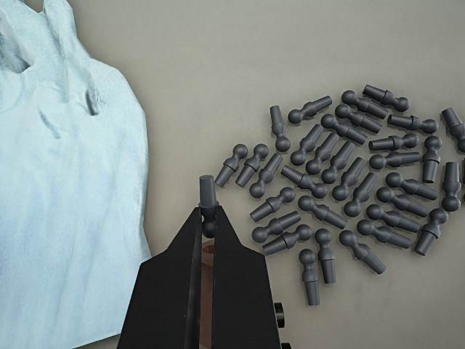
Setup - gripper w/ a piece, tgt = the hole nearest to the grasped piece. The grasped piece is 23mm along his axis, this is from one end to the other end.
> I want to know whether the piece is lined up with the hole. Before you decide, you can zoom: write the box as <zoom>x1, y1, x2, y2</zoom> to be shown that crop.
<zoom>170, 140, 310, 280</zoom>
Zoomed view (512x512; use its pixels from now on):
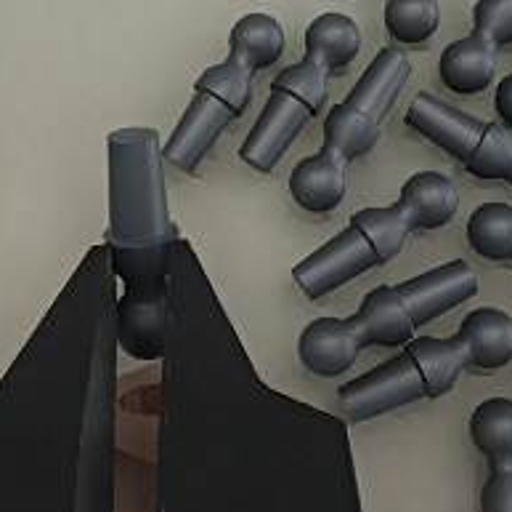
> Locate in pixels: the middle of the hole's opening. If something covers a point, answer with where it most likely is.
(159, 398)
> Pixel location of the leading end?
(151, 355)
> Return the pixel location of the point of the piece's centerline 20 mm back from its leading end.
(135, 165)
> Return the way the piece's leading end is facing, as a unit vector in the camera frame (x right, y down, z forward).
[0.05, 0.94, 0.33]
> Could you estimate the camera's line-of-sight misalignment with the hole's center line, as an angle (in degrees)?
68°
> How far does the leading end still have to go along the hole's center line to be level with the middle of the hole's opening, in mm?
5 mm
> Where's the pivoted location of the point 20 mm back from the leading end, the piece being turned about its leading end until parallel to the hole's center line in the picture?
(139, 155)
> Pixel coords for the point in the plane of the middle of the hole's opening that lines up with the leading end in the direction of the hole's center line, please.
(153, 400)
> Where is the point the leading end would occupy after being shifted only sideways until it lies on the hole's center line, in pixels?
(156, 353)
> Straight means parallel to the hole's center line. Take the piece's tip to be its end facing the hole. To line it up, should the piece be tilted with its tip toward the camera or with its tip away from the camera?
Tilt it 11° with its tip toward the camera.
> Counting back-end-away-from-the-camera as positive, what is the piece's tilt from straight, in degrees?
-11 degrees
